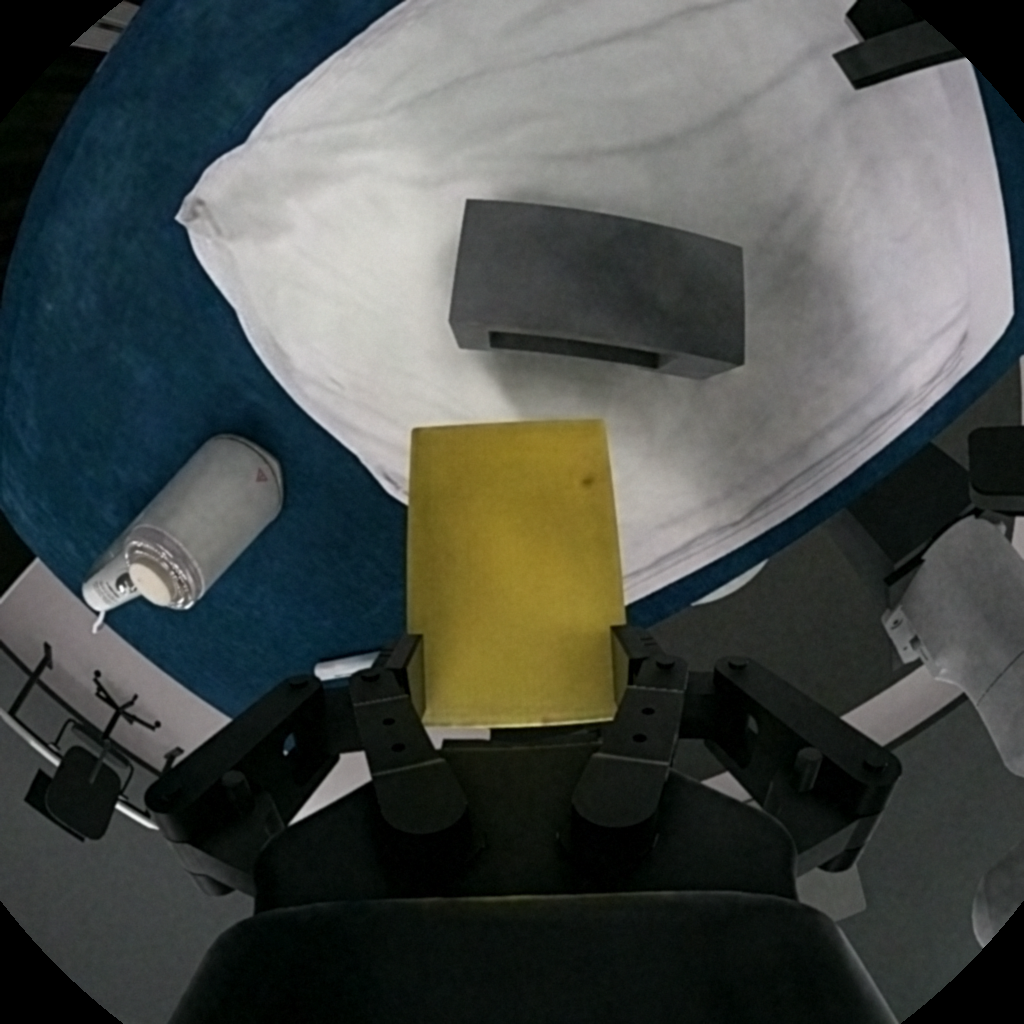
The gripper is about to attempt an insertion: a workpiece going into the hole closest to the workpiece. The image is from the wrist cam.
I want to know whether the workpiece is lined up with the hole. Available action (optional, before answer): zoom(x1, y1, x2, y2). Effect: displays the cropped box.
zoom(240, 220, 790, 770)
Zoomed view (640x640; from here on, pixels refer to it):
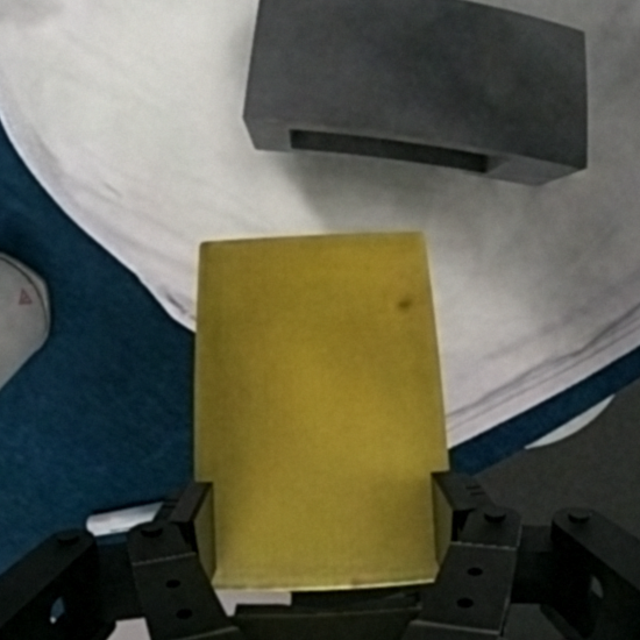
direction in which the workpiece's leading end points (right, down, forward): [-0.04, -0.96, 0.28]

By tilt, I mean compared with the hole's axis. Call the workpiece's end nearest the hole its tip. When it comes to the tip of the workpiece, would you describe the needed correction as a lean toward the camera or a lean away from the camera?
Toward

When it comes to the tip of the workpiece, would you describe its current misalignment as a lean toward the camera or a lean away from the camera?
Away

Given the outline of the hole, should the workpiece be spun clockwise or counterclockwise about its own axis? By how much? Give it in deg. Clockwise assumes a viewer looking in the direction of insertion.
clockwise, 3 deg
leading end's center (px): [312, 250]
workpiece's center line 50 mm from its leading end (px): [319, 403]
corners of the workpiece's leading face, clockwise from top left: [198, 240], [424, 229], [412, 261], [213, 271]

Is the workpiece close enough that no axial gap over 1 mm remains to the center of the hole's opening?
no

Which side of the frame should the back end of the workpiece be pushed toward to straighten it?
Left

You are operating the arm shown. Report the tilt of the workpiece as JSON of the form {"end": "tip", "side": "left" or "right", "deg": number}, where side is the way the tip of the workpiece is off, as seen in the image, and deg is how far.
{"end": "tip", "side": "left", "deg": 9}
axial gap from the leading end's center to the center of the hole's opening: 37 mm
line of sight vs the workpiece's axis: 64 deg
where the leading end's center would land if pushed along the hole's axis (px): [322, 142]
